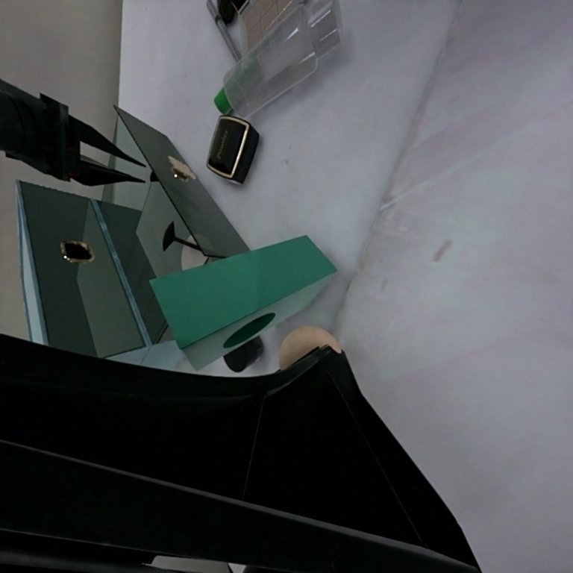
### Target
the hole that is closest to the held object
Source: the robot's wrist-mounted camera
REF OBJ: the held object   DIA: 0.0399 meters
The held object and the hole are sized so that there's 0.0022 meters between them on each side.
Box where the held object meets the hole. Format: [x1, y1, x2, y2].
[200, 230, 370, 400]
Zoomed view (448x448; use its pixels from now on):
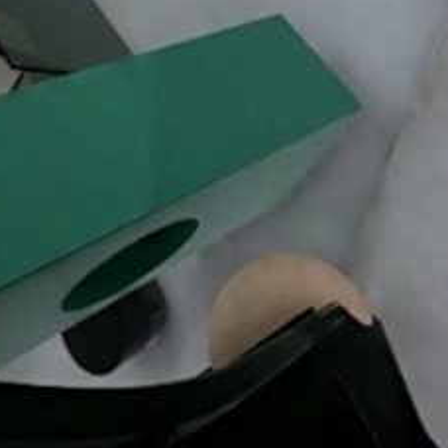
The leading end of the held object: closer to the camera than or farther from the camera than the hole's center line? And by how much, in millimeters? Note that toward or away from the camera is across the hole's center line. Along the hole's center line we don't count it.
Hard to tell from this view: somewhere between 21.0 mm closer and 11.0 mm closer. I'd look again from closer, or from another side.
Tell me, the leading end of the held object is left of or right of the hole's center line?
Right
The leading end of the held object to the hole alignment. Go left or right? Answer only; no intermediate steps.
Left
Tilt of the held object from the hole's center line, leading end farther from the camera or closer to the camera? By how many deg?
1° closer
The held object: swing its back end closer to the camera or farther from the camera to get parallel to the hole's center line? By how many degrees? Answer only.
1° closer
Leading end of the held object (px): [244, 266]
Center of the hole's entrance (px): [134, 265]
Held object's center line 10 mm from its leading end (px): [266, 301]
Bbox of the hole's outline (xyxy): [60, 218, 199, 312]
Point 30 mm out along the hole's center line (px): [191, 359]
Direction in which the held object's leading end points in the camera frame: [-0.54, -0.78, 0.30]
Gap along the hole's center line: 19.8 mm
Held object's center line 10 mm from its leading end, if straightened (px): [268, 300]
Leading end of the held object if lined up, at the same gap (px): [171, 325]
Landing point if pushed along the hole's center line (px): [201, 204]
